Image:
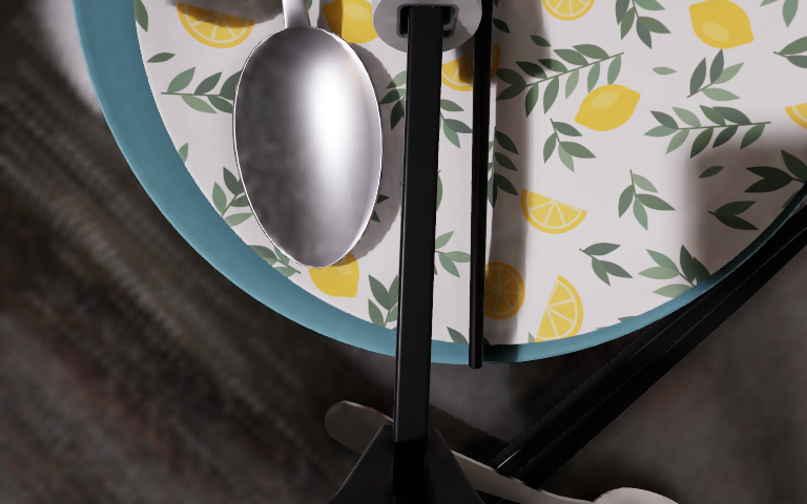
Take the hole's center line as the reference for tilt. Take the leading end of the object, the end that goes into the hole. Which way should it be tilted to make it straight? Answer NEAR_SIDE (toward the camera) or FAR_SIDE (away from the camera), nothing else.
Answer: FAR_SIDE
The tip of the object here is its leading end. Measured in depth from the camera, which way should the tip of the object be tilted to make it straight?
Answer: Away from the camera
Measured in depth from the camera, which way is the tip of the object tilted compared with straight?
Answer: Toward the camera
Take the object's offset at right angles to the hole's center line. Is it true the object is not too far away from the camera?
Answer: Yes
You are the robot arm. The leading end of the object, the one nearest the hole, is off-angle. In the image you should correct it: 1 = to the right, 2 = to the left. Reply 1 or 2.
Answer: 2
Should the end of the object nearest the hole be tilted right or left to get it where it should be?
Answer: left
